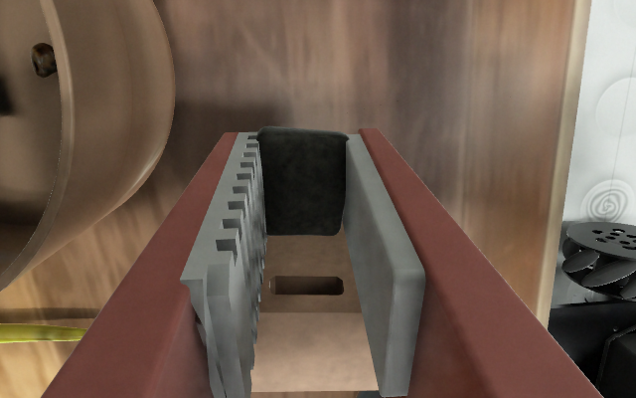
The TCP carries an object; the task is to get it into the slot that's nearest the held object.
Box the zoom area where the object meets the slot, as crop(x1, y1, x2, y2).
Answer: crop(120, 100, 390, 370)
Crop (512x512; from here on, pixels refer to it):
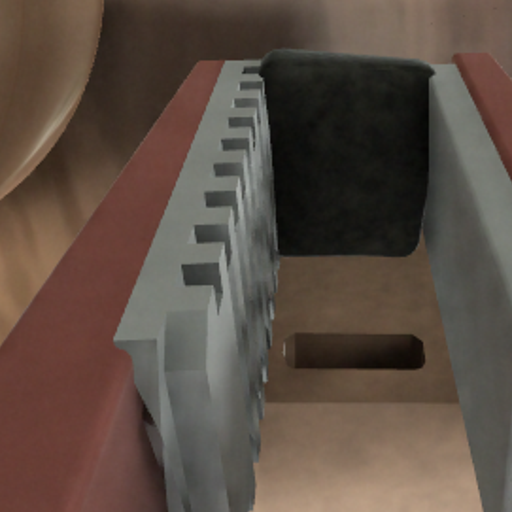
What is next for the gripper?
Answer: Move the object 2 mm right and 4 mm farther from the camera. Then slide it straight in.
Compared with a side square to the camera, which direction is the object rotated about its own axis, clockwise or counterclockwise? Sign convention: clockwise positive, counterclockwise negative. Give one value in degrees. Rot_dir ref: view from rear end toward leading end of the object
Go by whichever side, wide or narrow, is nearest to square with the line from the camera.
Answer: -2
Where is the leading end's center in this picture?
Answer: (343,252)
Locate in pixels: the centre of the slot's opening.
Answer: (354,350)
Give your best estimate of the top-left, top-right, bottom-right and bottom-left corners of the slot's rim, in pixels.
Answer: (284,332), (421,334), (427,369), (281,369)
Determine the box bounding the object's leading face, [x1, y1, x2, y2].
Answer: [267, 239, 416, 266]
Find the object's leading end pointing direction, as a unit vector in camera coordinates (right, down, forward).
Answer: [-0.07, 0.89, 0.46]
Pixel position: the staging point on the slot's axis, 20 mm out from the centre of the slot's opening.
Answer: (361,210)
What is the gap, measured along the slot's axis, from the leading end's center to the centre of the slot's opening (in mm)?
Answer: 17 mm
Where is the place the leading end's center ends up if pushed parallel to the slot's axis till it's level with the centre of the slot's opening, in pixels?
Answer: (338,374)
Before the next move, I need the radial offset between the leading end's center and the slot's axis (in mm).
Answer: 5 mm
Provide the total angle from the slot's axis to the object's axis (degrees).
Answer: 2°
